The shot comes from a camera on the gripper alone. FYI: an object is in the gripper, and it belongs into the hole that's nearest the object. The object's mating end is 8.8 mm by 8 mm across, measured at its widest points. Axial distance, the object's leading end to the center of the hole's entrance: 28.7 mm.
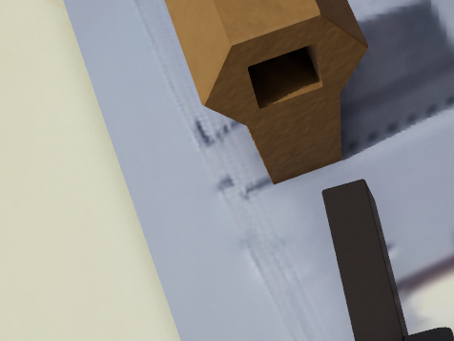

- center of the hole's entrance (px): (286, 77)
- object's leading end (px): (348, 194)
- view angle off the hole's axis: 55°
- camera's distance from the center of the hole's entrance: 17.3 cm
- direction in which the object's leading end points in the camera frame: [-0.19, -0.90, 0.39]
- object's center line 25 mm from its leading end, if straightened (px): (401, 321)
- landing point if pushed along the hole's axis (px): (295, 66)
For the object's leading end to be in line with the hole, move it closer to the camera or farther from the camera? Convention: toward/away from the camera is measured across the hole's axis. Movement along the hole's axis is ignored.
farther
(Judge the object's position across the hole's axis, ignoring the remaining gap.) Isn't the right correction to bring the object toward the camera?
No
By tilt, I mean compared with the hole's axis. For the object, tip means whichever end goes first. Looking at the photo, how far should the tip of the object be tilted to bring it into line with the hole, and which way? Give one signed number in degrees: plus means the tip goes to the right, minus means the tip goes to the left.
-9°
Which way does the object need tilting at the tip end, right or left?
Left
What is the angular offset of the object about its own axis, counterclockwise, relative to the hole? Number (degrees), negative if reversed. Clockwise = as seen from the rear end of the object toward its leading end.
10
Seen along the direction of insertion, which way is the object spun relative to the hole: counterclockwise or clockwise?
It's spun counterclockwise.
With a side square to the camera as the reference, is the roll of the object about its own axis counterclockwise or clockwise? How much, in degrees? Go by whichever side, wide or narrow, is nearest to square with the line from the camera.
counterclockwise, 8°
